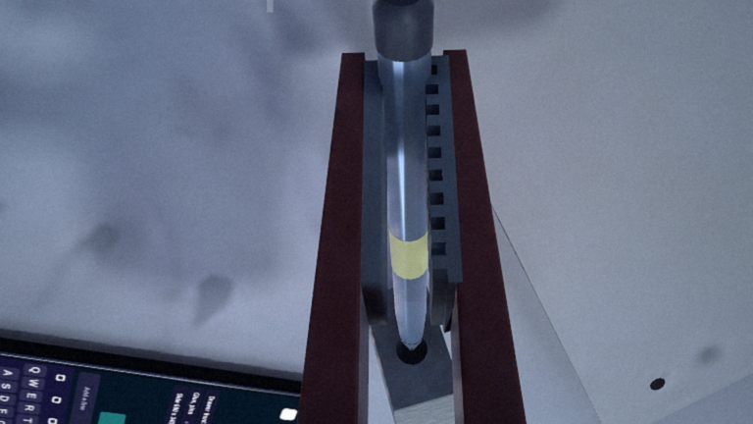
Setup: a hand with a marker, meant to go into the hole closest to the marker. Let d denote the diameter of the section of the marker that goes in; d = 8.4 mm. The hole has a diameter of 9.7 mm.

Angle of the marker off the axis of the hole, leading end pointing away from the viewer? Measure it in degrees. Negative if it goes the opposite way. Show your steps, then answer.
If it were straight, the marker would be seen about 17° from end-on
It's seen about 23° from end-on
Its rear end leans 23 - 17 = 6° away from the viewer, so its leading end points toward the viewer
Final answer: -6
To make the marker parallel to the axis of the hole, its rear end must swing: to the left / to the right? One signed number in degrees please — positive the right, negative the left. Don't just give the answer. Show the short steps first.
Leading end at (411, 347)
50 mm back along its center line: (409, 266)
If it were straight, that would be at (407, 284)
The difference has a component of 3.4 px to the right
At about 4.13 px/mm, that's 3.4 / 4.13 = 0.8 mm
Its rear end leans asin(0.8 / 50) = 1° that way, so its leading end points to the left
Final answer: -1
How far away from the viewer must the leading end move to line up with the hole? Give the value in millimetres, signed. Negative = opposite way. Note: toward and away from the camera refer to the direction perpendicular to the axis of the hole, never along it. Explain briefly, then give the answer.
Leading end at (411, 347), hole at (411, 349)
Gap along the axis ≈ 2.5 mm
Pushed straight in, it lands at (411, 349)
Its miss has a component of 0.3 px toward the viewer
Scale that way ≈ 3.15 px/mm
Offset = 0.3 / 3.15 = 0.1 mm
Final answer: 0.1
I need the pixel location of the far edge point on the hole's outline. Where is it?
(410, 333)
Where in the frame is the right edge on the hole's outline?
(427, 348)
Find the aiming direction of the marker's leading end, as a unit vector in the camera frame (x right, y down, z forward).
[0.05, 0.56, 0.82]
